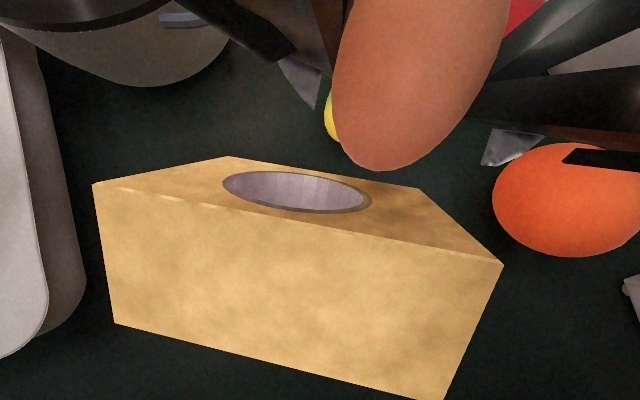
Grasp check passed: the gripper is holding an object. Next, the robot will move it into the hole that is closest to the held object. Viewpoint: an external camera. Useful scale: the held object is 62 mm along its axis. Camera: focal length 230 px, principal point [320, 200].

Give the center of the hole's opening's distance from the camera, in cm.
8.0 cm
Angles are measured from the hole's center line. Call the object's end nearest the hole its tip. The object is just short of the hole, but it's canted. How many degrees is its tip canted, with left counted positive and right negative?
+8.9°
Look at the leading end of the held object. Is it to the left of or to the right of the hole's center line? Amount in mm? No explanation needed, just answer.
21.4 mm right
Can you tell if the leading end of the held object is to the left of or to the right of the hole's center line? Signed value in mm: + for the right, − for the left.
21.4
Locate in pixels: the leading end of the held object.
[366, 167]
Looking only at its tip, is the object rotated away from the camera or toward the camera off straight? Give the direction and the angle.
Away from the camera, 7.0°
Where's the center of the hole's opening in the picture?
[299, 187]
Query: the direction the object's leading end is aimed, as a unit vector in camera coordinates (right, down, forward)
[-0.28, 0.86, 0.42]
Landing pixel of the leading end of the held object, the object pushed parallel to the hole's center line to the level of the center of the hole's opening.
[360, 195]
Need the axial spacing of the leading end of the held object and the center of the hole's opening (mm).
9.8
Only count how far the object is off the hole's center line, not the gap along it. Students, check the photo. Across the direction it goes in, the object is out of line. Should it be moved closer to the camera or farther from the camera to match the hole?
Closer
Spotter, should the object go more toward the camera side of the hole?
Yes
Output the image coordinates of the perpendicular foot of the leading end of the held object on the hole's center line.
[303, 158]
